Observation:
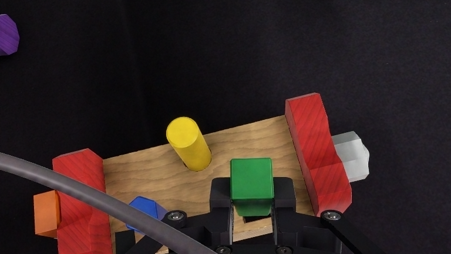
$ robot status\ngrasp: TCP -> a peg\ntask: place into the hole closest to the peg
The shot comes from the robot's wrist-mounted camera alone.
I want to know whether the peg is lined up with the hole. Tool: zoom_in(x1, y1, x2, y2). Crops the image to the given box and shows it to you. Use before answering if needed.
zoom_in(210, 150, 310, 250)
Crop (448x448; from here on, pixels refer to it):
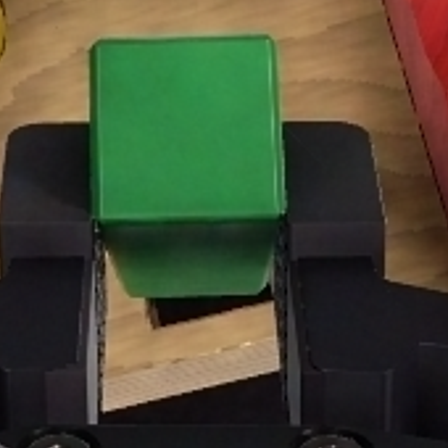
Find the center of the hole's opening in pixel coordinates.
(200, 249)
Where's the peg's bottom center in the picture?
(191, 224)
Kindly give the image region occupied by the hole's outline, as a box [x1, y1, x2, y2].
[121, 170, 281, 329]
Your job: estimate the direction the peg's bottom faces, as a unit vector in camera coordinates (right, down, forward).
[0.07, 0.31, 0.95]
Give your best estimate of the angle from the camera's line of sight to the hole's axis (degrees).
10.7
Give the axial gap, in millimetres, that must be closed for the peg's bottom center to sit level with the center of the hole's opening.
Hard to tell when looking along the axis: roughly 15 to 39 mm. A look from the side would help.
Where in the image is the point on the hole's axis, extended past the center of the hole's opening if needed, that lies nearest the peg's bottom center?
(188, 205)
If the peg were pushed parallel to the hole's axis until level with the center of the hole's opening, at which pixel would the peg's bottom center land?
(203, 266)
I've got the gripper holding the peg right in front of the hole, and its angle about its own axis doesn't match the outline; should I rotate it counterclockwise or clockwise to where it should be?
Rotate it 11.5° counterclockwise.
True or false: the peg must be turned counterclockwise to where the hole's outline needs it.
True
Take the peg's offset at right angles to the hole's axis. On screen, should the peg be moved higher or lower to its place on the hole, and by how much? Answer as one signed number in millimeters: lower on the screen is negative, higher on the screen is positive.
+2 mm
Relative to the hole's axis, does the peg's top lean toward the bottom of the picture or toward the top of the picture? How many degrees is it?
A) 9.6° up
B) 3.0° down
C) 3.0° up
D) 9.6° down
B
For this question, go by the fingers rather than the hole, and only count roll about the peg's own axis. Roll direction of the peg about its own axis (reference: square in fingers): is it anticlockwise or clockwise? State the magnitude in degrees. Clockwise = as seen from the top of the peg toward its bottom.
1.4° anticlockwise
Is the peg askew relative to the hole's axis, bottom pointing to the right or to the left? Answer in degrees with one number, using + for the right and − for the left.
-2.5
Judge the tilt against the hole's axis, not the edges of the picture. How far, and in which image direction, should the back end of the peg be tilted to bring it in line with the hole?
2.5° to the left
